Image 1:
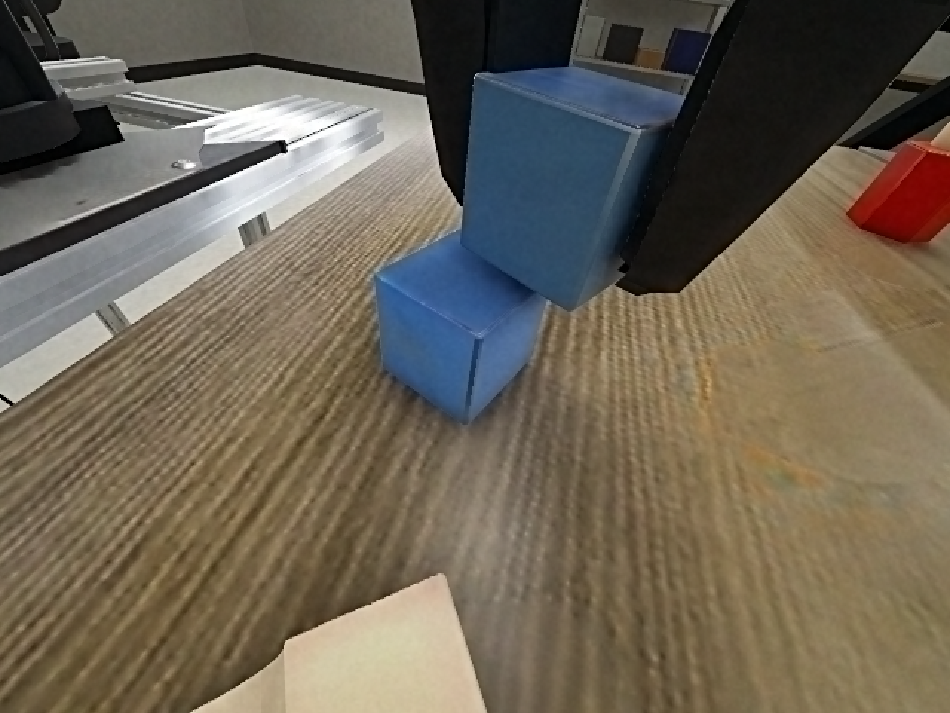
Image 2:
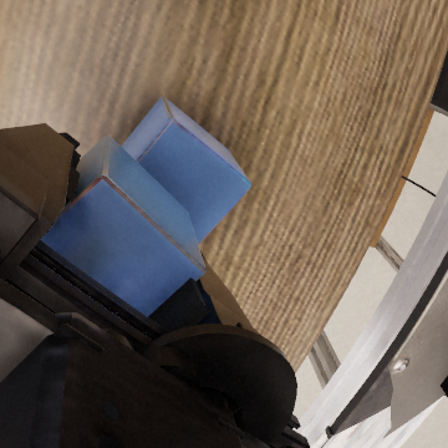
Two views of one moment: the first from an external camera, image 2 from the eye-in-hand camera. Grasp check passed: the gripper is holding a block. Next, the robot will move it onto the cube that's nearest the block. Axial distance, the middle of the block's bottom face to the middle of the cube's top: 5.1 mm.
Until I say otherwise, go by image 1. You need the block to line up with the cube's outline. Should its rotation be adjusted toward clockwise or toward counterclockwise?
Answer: It should be adjusted toward counterclockwise.
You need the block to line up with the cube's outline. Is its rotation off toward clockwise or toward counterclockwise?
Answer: It's off toward clockwise.
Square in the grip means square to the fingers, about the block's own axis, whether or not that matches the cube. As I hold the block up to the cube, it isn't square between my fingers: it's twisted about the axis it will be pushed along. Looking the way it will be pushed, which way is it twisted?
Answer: Clockwise
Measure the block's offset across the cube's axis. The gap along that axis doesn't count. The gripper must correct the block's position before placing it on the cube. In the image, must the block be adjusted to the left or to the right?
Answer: To the left
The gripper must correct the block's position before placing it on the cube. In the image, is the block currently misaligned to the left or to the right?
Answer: To the right
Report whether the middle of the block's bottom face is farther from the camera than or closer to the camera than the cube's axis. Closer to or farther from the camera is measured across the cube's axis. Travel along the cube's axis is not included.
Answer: Farther
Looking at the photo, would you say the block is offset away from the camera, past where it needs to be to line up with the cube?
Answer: Yes
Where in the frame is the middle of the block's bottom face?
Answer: [553, 254]
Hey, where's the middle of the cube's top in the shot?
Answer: [467, 272]
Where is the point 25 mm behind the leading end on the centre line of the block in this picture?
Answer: [592, 122]
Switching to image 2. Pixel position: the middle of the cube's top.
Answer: [177, 196]
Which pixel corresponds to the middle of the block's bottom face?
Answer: [107, 211]
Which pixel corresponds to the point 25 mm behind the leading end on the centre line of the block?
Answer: [103, 261]
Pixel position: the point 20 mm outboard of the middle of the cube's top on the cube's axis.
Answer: [187, 232]
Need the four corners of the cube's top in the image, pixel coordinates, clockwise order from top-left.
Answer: [171, 116], [256, 185], [181, 265], [97, 207]
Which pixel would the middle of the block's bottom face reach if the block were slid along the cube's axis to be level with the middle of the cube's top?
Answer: [107, 203]
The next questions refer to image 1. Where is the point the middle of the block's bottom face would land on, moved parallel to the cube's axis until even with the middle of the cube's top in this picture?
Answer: [547, 274]
